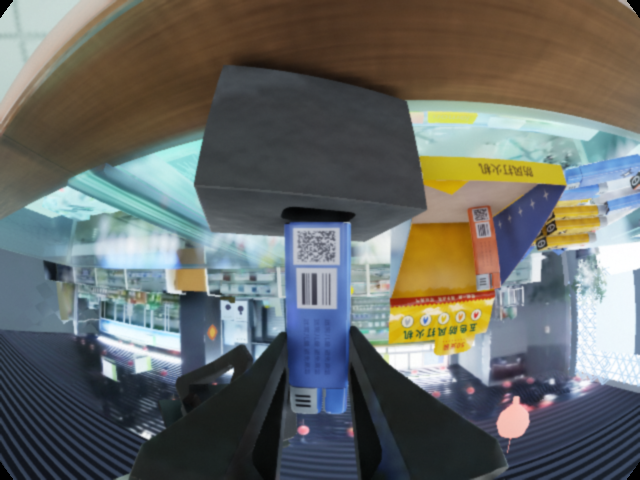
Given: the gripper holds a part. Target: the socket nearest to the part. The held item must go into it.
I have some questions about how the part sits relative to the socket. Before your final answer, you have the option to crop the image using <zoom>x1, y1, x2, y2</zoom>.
<zoom>150, 120, 490, 460</zoom>
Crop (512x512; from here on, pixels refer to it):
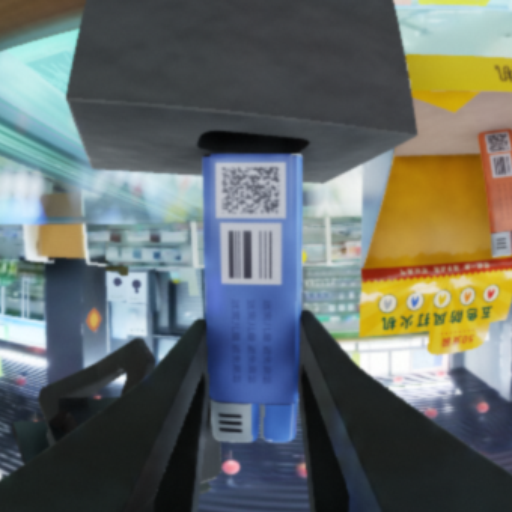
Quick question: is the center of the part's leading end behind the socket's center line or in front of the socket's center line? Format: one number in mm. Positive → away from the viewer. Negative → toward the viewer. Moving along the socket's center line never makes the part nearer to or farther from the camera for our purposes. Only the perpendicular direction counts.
-0.1
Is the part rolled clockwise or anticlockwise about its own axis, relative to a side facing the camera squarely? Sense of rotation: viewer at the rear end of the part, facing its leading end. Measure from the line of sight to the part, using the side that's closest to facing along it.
Anticlockwise
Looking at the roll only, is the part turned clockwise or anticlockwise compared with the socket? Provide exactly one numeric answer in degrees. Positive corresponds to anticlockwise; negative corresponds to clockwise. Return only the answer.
22
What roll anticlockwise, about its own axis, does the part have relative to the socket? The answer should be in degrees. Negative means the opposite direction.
22
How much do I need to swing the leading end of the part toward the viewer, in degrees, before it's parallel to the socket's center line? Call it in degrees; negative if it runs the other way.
-15
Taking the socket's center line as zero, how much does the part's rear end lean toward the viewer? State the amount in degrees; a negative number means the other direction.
-15
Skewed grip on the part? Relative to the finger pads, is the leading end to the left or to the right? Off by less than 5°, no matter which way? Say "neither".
neither
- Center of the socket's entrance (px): [252, 144]
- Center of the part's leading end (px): [252, 154]
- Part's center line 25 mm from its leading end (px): [253, 252]
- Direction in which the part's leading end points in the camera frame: [-0.01, -1.00, -0.02]
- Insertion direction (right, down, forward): [-0.01, -0.97, 0.23]
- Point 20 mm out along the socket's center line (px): [253, 222]
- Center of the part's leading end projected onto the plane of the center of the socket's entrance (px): [252, 144]
